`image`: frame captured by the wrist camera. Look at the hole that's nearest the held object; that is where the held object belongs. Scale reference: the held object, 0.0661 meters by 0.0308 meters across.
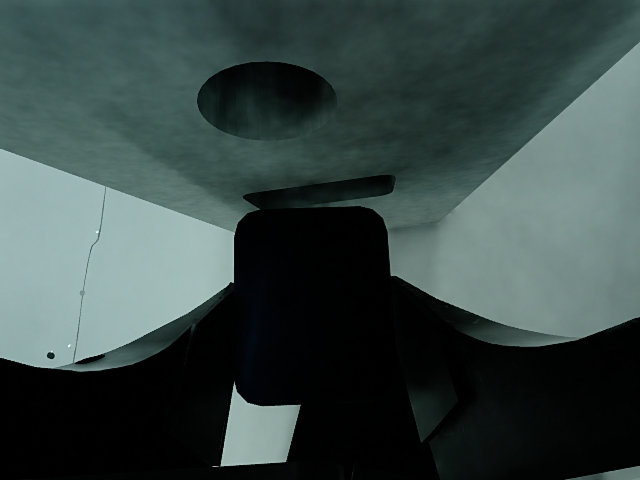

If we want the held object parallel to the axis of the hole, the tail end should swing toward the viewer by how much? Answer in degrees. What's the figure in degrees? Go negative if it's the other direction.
-1

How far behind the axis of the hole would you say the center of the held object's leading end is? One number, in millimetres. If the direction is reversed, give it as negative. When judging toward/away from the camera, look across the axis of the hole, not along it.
2.2

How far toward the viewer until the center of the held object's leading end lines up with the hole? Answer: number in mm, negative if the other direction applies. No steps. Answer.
2.2

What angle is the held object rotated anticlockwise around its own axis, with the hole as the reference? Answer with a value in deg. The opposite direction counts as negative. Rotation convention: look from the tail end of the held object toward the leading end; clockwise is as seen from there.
-10

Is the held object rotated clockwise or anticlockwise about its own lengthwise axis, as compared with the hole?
Clockwise

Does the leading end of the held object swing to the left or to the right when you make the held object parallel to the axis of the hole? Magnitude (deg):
3 degrees left
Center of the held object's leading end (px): (310, 212)
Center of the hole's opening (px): (320, 194)
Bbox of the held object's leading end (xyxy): [247, 203, 372, 220]
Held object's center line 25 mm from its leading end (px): (312, 266)
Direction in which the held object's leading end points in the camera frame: [-0.04, -0.99, 0.16]
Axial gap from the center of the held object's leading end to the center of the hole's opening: 7.6 mm
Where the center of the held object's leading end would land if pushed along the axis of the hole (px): (309, 197)
